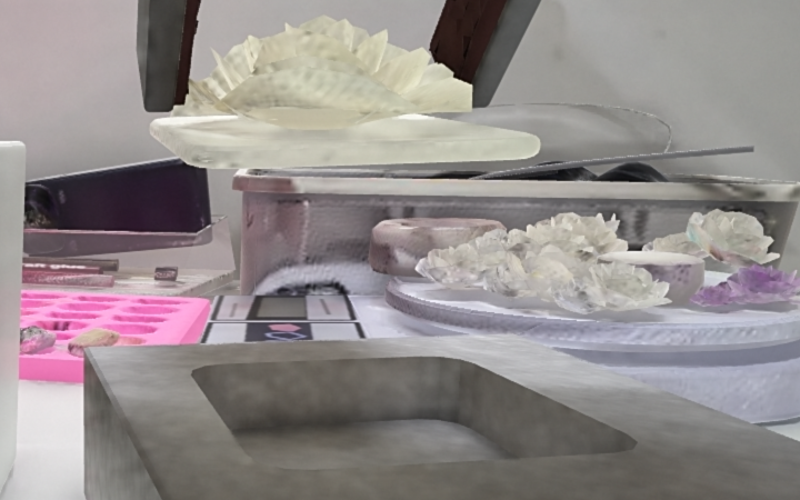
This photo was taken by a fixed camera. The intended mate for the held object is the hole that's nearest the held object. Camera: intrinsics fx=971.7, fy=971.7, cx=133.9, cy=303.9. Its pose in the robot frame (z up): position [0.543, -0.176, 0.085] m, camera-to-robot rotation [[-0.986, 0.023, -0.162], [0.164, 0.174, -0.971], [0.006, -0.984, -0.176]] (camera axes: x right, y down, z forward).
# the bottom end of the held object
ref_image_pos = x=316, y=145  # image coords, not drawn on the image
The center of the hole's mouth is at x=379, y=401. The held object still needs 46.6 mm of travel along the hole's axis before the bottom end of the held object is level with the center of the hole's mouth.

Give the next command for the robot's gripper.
Swing the held object's rear end 5 degrees further from the camera, pivoting on its lower end. Move the held object 13.8 mm to the right and 14.1 mm nearer to the camera. Then push it straight in.
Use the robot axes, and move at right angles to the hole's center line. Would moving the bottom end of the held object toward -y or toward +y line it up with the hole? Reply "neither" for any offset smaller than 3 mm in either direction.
+y
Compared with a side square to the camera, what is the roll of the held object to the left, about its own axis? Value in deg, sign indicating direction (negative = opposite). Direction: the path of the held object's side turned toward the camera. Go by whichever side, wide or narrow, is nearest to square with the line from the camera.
-19
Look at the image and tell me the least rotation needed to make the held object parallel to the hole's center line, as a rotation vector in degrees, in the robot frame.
[5, -2, 0]
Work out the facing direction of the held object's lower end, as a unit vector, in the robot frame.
[-0.03, -0.09, -1.00]
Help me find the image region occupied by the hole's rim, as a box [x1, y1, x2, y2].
[170, 355, 663, 472]
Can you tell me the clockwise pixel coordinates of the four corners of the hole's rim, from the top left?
x=170, y=364, x=456, y=355, x=663, y=451, x=261, y=472
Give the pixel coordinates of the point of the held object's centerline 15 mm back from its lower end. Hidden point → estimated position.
x=319, y=65
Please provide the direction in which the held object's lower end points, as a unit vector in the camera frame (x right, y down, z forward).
[0.01, 0.96, 0.26]
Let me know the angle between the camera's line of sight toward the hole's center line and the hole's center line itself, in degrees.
75
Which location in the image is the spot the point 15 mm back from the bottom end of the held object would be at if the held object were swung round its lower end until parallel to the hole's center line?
x=319, y=65
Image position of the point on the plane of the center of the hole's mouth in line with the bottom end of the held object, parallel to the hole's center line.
x=307, y=378
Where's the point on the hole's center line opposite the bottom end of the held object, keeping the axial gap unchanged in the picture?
x=392, y=146
